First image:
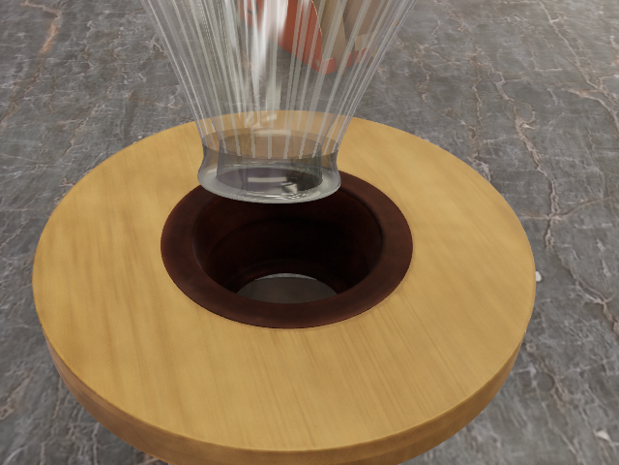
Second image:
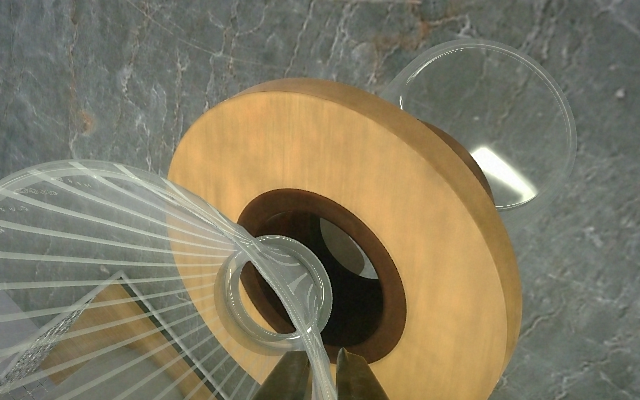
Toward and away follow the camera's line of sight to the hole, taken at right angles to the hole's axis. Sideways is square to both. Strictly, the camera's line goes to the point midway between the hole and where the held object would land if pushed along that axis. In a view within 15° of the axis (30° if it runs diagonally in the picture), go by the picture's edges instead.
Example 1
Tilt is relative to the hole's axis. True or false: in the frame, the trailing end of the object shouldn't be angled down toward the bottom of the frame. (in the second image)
False

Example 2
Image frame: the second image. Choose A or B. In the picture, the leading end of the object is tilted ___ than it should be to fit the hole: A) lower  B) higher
A

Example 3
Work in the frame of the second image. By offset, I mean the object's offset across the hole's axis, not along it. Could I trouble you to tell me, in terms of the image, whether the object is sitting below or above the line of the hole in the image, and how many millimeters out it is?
Above, 5 mm

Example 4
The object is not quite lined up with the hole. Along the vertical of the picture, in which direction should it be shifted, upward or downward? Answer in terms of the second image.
Downward

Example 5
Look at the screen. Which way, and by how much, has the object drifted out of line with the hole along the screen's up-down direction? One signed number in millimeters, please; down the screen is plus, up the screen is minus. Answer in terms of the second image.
-5 mm

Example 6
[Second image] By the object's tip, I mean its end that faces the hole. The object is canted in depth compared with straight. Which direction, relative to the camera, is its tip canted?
Away from the camera
